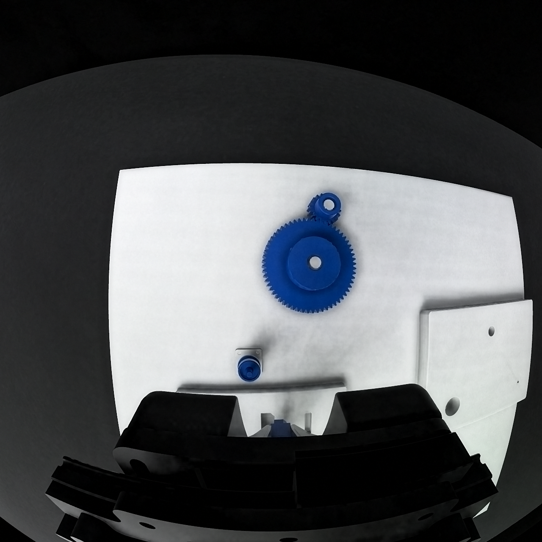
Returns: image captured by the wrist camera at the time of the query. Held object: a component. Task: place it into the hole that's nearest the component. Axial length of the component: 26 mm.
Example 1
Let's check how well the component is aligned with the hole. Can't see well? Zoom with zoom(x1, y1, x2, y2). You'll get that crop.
zoom(240, 380, 340, 480)
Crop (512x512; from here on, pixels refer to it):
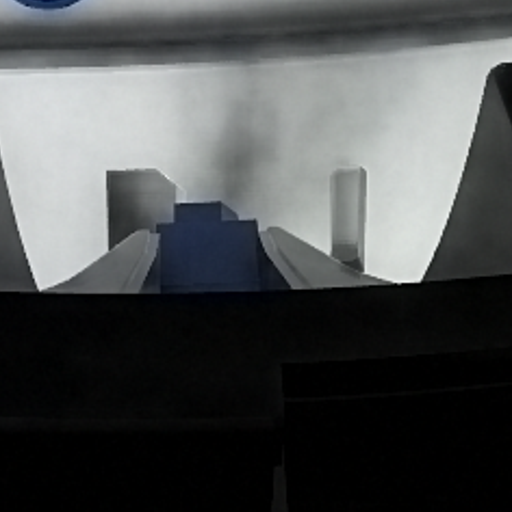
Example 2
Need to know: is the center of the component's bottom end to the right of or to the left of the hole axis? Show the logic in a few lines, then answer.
Leading end at (208, 257), hole at (146, 231)
Gap along the axis ≈ 8.4 mm
Pushed straight in, it lands at (200, 230)
Its miss has a component of 52.8 px to the right
Scale that way ≈ 7.58 px/mm
Offset = 52.8 / 7.58 = 7.0 mm
Final answer: Right
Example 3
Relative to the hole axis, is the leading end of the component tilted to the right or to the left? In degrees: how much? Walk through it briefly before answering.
Leading end at (208, 257)
10 mm back along its center line: (209, 294)
If it were straight, that would be at (218, 292)
The difference has a component of 8.6 px to the left
At about 8.32 px/mm, that's 8.6 / 8.32 = 1.0 mm
Its rear end leans asin(1.0 / 10) = 6° that way, so its leading end points to the right
Final answer: 6° right
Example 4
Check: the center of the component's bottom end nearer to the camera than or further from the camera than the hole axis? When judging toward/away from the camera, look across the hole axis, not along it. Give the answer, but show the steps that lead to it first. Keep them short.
Leading end at (208, 257), hole at (146, 231)
Gap along the axis ≈ 8.4 mm
Pushed straight in, it lands at (200, 230)
Its miss has a component of 11.0 px further from the camera
Scale that way ≈ 6.47 px/mm
Offset = 11.0 / 6.47 = 1.7 mm
Final answer: Further
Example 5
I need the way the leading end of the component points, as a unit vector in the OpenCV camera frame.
[0.01, 0.08, 1.00]
